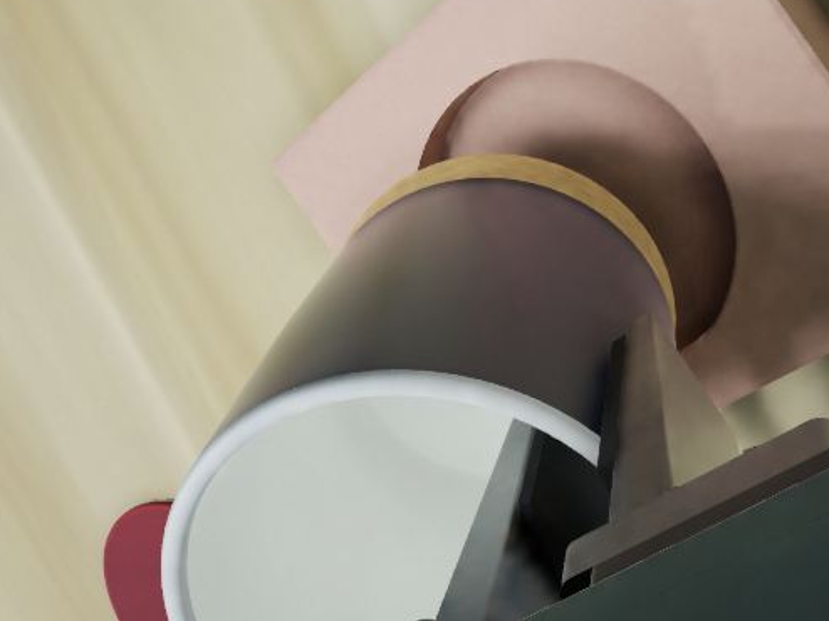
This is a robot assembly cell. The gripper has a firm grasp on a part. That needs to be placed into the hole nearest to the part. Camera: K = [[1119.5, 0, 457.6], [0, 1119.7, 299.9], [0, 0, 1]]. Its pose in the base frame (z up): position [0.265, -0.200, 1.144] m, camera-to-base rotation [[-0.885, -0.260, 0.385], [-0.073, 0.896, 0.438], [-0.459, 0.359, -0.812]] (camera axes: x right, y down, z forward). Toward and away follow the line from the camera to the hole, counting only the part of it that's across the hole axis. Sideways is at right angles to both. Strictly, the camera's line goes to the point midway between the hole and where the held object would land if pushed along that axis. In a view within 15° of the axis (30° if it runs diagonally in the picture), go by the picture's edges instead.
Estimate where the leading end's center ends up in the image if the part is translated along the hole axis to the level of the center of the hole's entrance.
(530, 292)

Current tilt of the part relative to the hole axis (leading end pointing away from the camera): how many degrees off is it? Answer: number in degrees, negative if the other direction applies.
13

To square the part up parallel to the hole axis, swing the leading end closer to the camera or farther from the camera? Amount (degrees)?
Closer, 13 degrees

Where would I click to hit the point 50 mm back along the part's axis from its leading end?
(470, 433)

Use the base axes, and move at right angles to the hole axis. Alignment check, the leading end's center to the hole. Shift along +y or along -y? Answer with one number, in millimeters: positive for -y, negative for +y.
17.1

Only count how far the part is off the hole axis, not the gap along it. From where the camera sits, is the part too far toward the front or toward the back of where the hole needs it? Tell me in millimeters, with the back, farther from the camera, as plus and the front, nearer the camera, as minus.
+17.4 mm

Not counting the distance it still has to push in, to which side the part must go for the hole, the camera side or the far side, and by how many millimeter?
To the camera side, 17.4 mm.

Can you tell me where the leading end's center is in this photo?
(500, 319)

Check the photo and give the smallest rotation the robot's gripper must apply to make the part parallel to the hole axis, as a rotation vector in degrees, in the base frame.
[-1, 19, 0]

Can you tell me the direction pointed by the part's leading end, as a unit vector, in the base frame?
[0.33, 0.02, -0.94]

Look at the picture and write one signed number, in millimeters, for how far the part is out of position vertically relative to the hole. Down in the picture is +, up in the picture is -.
+5.8 mm

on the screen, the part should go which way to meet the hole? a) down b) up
b

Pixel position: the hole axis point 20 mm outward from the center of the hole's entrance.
(528, 260)

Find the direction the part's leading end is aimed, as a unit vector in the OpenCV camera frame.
[0.14, -0.40, 0.90]

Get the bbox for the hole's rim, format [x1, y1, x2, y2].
[414, 59, 735, 388]

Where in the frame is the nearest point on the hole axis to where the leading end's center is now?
(534, 256)

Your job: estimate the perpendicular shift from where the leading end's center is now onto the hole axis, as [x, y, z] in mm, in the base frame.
[-6.4, -17.1, 0.0]

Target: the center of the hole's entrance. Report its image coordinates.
(564, 231)

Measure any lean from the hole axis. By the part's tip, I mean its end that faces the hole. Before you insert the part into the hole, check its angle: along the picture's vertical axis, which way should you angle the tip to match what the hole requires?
Down

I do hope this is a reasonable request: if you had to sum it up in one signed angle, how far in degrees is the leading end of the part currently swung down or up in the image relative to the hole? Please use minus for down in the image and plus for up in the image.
+14°

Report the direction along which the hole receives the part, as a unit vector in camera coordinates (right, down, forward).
[0.46, -0.36, 0.81]

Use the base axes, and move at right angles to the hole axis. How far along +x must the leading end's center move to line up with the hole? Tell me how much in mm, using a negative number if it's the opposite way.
-6.4
